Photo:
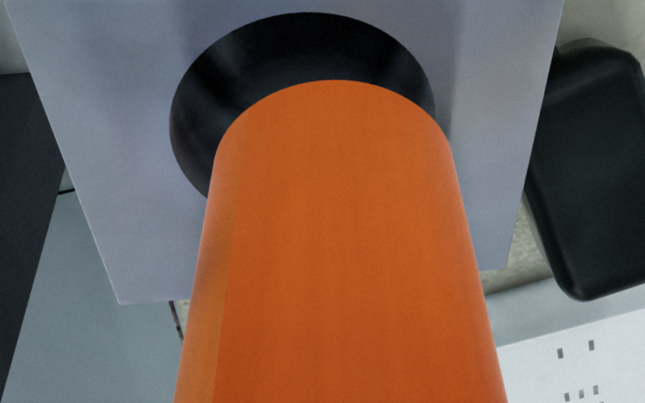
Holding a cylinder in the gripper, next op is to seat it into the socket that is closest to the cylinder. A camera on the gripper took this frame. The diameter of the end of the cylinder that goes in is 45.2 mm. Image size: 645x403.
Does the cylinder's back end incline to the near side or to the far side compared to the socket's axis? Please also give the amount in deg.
0°
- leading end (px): (333, 178)
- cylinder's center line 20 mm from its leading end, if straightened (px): (346, 255)
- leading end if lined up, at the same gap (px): (306, 147)
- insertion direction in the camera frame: [-0.10, -0.67, 0.73]
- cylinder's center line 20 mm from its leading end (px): (335, 256)
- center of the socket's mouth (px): (304, 132)
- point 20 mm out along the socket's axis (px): (313, 205)
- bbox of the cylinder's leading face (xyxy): [213, 77, 453, 258]
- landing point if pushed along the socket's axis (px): (330, 163)
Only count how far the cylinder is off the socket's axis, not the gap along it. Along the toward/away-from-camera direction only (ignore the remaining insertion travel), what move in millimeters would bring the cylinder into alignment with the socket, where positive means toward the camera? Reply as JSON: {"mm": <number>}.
{"mm": 8.4}
